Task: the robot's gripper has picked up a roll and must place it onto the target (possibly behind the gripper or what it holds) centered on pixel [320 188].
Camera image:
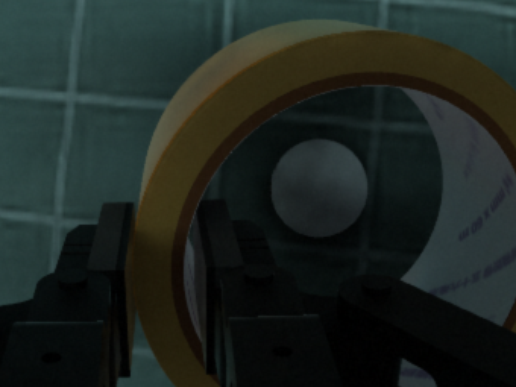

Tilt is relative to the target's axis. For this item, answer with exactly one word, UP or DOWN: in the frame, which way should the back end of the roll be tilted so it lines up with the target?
UP
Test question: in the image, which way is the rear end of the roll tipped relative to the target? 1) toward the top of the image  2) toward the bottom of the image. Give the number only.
2
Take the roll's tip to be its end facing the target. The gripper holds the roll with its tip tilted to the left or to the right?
The tip is tilted to the left.
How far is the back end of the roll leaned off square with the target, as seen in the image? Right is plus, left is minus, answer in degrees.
8°
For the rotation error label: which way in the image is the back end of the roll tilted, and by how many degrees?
Right, 8°
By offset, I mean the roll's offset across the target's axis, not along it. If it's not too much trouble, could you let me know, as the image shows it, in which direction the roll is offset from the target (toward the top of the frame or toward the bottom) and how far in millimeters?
Toward the bottom of the frame, 1 mm
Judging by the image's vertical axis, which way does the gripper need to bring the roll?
Up
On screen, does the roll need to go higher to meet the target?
Yes
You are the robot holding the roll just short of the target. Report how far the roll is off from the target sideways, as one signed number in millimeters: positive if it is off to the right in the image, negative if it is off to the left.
-2 mm
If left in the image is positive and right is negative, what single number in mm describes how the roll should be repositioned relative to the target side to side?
-2 mm
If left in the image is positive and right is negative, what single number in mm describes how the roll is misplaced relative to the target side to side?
+2 mm
